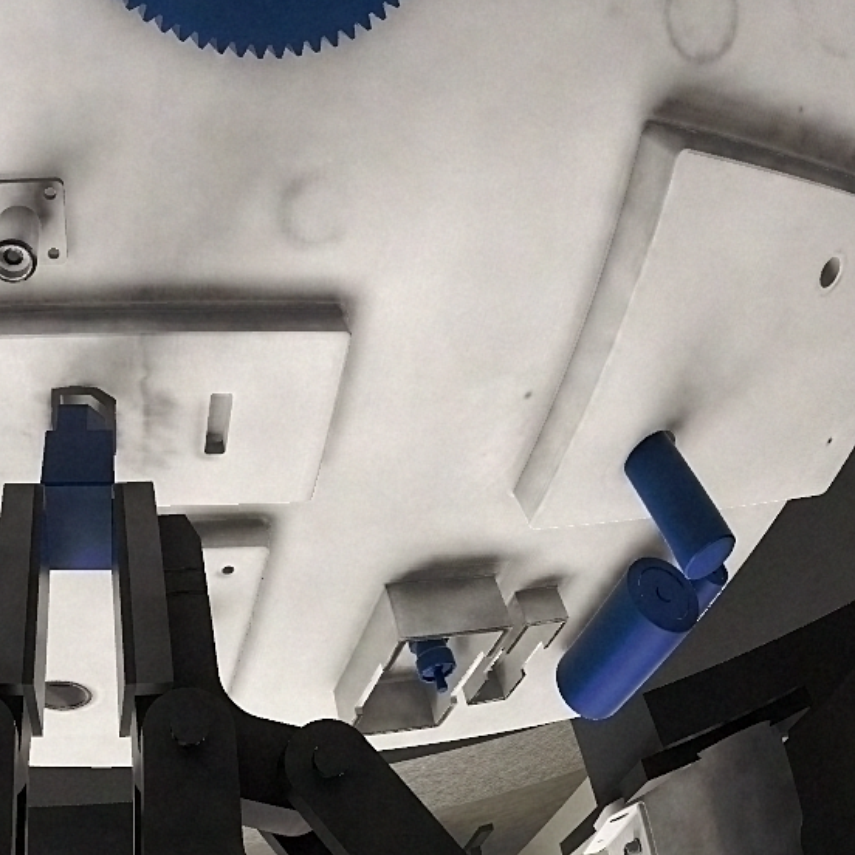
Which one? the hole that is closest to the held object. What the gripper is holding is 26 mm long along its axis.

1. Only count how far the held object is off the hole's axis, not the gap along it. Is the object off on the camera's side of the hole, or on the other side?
the camera's side
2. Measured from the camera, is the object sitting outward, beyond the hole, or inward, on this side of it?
Inward
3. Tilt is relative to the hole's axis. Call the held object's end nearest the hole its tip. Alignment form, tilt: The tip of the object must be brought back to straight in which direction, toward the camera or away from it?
The tip must be brought back 5.1° toward the camera.
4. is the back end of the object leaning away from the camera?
no
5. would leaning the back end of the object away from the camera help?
yes
